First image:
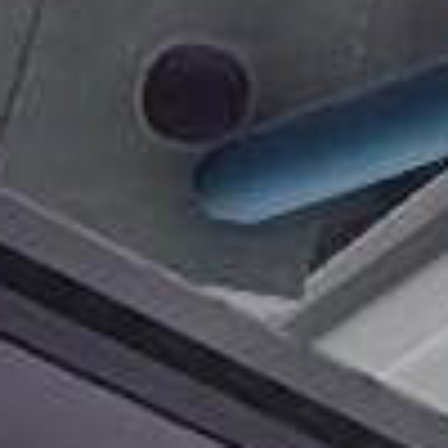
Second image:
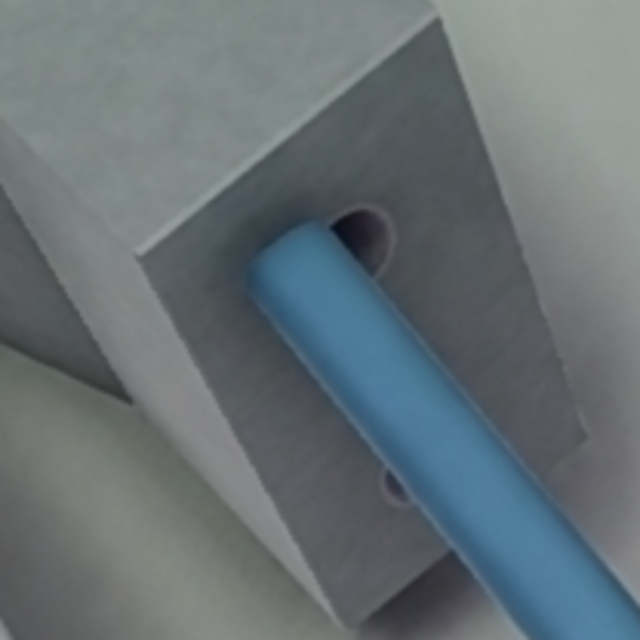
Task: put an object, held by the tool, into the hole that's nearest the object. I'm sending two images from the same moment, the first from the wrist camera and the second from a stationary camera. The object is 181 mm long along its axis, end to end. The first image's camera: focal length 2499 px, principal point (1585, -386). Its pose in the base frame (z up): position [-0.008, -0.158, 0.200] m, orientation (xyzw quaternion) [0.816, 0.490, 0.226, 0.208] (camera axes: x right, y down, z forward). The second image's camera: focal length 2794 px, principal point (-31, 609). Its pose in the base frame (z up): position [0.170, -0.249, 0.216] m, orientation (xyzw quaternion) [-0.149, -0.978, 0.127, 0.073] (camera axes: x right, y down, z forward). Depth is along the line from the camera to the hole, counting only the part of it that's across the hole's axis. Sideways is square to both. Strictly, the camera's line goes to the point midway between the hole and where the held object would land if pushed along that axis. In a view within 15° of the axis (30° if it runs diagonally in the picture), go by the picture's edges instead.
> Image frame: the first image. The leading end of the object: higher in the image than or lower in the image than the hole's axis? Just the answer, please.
Lower
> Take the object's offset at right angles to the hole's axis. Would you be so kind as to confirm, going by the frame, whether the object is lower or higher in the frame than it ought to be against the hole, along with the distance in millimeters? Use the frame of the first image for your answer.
Lower, 8.5 mm
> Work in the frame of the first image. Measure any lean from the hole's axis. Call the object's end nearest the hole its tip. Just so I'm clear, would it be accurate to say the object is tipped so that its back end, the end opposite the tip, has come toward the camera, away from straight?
No
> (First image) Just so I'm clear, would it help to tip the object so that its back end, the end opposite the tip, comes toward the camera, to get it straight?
Yes
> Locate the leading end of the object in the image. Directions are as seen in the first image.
(233, 182)
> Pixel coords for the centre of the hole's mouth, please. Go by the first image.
(196, 93)
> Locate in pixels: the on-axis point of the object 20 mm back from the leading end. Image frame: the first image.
(365, 135)
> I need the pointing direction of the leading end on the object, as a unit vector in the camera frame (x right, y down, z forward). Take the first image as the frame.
[-0.82, 0.31, 0.48]
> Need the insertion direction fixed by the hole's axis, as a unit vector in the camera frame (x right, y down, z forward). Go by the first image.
[-0.77, 0.29, 0.57]
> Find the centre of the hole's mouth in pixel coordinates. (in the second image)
(340, 262)
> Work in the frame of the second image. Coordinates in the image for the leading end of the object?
(286, 257)
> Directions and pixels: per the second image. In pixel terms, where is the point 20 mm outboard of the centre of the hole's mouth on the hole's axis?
(505, 419)
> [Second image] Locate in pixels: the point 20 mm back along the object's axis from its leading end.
(437, 444)
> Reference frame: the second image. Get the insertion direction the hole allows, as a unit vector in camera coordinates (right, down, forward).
[-0.52, -0.64, 0.57]
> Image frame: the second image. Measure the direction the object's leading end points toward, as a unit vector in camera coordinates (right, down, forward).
[-0.47, -0.71, 0.52]
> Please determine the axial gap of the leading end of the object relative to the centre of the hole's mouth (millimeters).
1.9
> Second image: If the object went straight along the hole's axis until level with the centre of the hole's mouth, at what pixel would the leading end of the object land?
(271, 243)
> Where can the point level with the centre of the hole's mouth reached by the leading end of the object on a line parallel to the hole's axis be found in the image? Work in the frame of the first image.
(223, 186)
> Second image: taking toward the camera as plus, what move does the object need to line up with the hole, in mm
-8.1 mm
